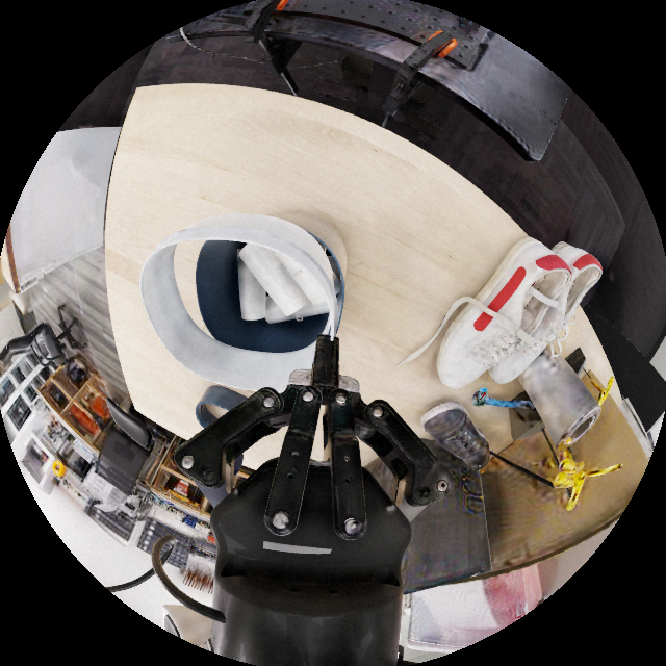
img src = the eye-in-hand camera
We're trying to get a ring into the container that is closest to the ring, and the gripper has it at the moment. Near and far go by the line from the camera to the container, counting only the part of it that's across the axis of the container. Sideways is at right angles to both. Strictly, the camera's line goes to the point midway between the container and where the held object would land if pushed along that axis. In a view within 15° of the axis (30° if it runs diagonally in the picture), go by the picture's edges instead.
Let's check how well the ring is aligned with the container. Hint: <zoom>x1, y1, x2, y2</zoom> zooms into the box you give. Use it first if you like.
<zoom>110, 50, 460, 400</zoom>
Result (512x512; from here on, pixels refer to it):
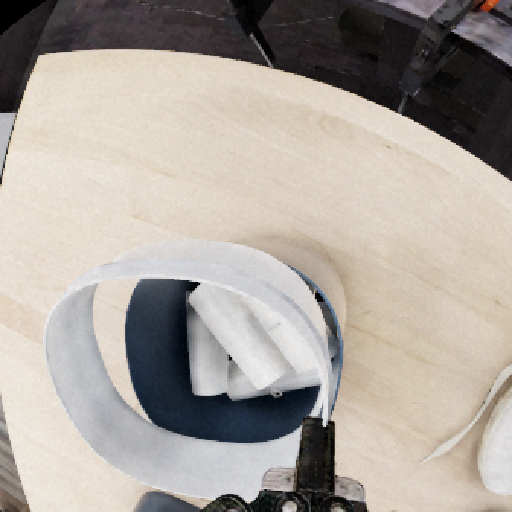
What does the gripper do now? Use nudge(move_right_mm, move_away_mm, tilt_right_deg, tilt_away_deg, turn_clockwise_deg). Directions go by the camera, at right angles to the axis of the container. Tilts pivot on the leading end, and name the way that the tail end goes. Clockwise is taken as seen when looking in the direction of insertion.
nudge(12.1, 7.3, -10, -7, 0)
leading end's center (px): [201, 360]
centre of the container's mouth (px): [223, 369]
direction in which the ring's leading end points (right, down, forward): [0.04, -0.70, 0.71]
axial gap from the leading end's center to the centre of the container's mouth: 19 mm
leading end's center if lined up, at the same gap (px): [211, 384]
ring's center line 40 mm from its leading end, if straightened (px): [165, 400]
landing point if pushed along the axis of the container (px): [214, 347]
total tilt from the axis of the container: 12.3°
